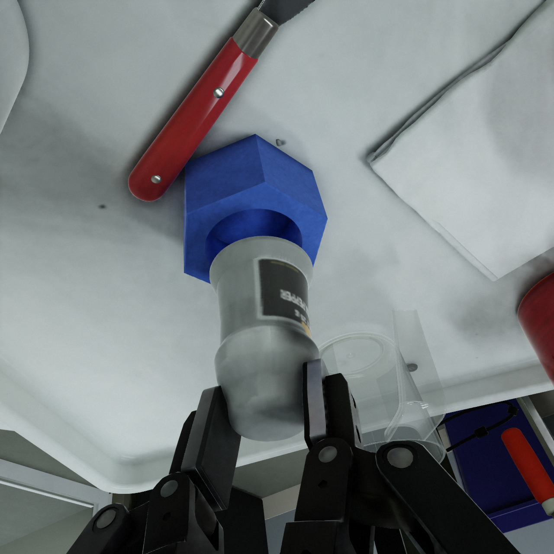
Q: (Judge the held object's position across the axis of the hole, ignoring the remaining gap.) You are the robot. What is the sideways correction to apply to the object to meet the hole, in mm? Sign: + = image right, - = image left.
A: -1.4 mm

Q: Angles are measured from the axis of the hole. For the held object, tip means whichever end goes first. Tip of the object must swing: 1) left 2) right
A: 1

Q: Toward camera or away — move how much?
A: 2.1 mm away from the camera.

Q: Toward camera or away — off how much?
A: 2.1 mm toward the camera.

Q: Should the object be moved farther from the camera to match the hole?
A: Yes
